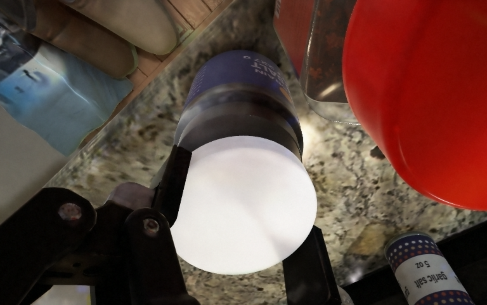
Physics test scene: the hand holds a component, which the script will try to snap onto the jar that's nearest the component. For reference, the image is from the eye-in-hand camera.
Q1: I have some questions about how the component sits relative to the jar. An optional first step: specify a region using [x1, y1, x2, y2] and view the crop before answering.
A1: [120, 40, 360, 280]
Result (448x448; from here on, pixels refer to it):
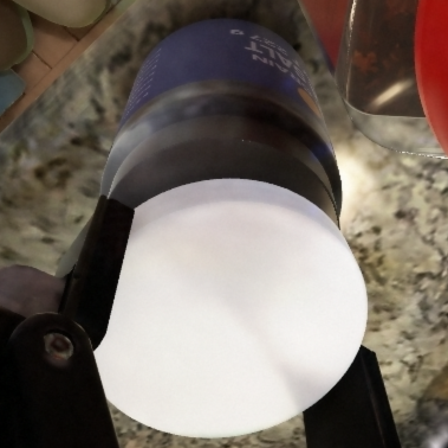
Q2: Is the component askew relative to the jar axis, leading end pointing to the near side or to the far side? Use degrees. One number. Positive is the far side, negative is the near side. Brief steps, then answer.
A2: If it were straight, the component would be seen about 44° from end-on
It's seen about 36° from end-on
Its tail end leans 44 - 36 = 8° to the near side, so its leading end points to the far side
Final answer: 8
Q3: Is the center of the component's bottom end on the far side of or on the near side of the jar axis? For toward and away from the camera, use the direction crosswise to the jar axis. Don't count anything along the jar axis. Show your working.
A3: Leading end at [222, 303], jar at [220, 245]
Gap along the axis ≈ 8.7 mm
Pushed straight on, it lands at [222, 279]
Its miss has a component of 33.8 px to the far side
Scale that way ≈ 3.12 px/mm
Offset = 33.8 / 3.12 = 10.8 mm
Final answer: Far side
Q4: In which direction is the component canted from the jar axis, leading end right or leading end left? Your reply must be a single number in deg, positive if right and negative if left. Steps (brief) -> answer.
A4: Leading end at [222, 303]
10 mm back along its center line: [226, 330]
If it were straight, that would be at [222, 335]
The difference has a component of 3.8 px right
At about 4.44 px/mm, that's 3.8 / 4.44 = 0.9 mm
Its tail end leans asin(0.9 / 10) = 5° that way, so its leading end points left
Final answer: -5
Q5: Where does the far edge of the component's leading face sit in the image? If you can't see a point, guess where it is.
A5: [223, 406]
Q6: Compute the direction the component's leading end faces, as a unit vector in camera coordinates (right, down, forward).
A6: [-0.10, -0.44, 0.89]
